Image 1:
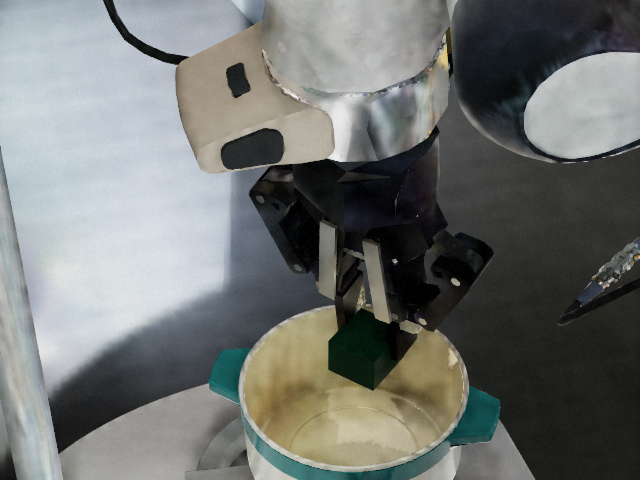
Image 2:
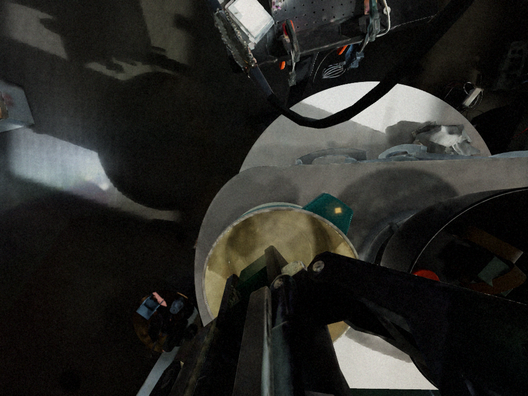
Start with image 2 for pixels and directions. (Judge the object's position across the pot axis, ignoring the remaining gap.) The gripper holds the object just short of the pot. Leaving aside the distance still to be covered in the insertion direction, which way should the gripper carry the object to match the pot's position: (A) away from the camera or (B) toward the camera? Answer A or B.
A
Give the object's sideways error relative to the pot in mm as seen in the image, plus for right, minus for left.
-9 mm
